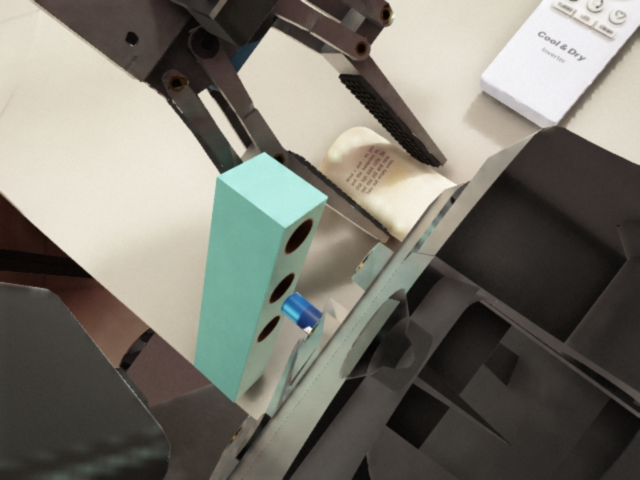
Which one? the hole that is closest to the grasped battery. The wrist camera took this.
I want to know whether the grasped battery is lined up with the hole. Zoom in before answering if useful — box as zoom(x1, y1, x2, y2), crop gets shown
zoom(230, 240, 330, 340)
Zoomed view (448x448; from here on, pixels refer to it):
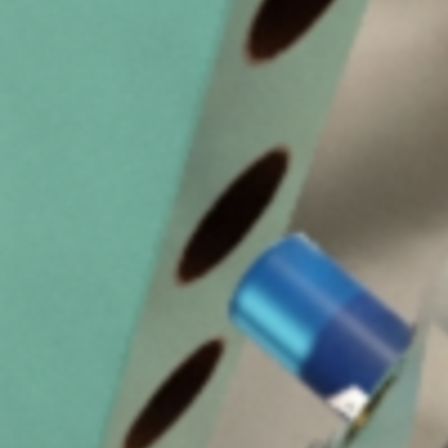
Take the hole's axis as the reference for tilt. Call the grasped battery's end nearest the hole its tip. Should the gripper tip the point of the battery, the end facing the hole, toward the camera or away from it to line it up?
Toward the camera
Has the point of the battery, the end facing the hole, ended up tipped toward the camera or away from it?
Away from it
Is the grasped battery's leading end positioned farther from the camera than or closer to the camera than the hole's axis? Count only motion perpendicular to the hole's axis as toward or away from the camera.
closer
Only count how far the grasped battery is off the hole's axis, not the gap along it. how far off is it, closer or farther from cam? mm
closer, 7.1 mm
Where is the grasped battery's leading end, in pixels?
(262, 274)
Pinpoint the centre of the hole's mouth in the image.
(233, 216)
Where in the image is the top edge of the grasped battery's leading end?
(298, 231)
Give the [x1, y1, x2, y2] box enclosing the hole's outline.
[178, 150, 287, 281]
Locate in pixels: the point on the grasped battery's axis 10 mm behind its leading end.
(342, 341)
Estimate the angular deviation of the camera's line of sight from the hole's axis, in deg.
74
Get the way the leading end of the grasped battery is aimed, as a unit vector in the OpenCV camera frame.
[-0.75, -0.56, 0.35]
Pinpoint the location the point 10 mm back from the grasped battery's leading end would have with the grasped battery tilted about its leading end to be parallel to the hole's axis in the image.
(345, 341)
